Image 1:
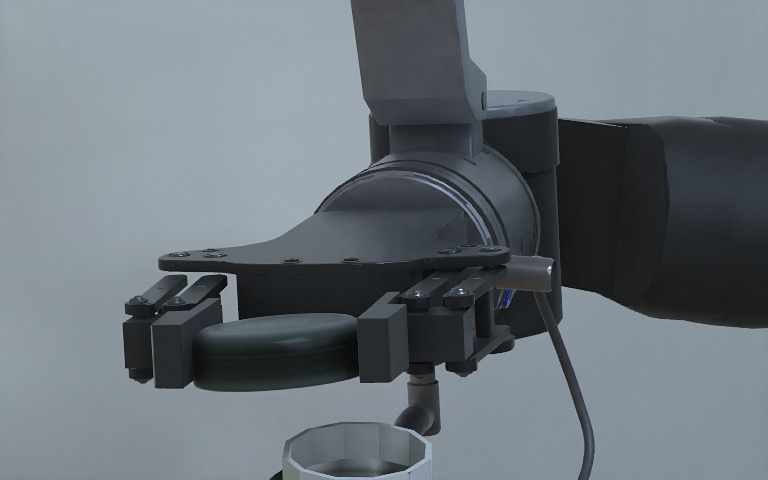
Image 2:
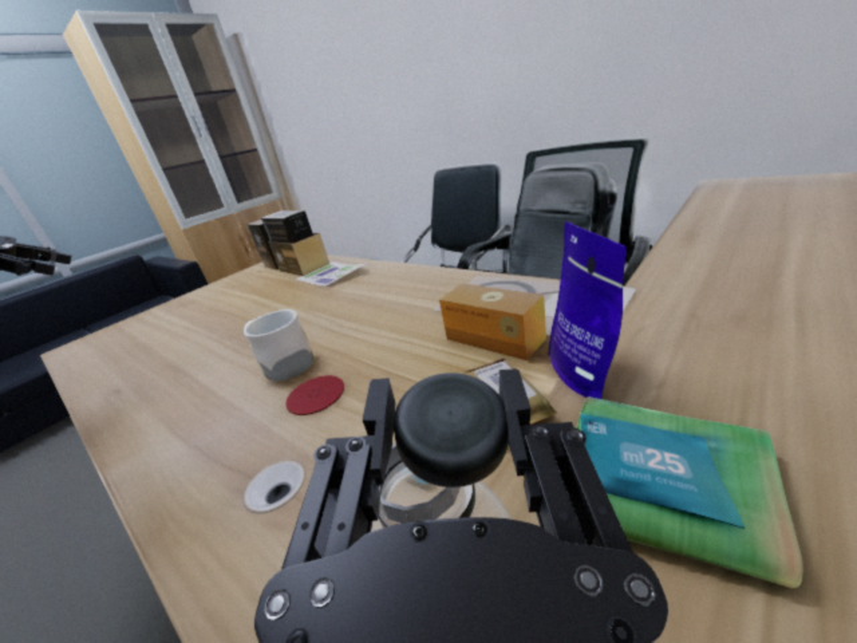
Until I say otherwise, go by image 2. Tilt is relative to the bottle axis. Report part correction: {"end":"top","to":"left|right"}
{"end":"top","to":"left"}
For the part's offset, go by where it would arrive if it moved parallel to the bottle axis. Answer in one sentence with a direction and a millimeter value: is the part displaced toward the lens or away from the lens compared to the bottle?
It is displaced 4.1 mm toward the lens.
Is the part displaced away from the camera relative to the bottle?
No
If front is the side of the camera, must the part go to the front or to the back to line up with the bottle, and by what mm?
To the back, 4.1 mm.
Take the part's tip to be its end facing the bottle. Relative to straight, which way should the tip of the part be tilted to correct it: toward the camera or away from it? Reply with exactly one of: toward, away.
toward
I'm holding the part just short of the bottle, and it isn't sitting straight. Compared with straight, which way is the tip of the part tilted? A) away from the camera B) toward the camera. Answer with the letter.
A
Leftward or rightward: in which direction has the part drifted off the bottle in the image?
Rightward
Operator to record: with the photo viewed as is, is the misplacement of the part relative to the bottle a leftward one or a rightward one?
Rightward
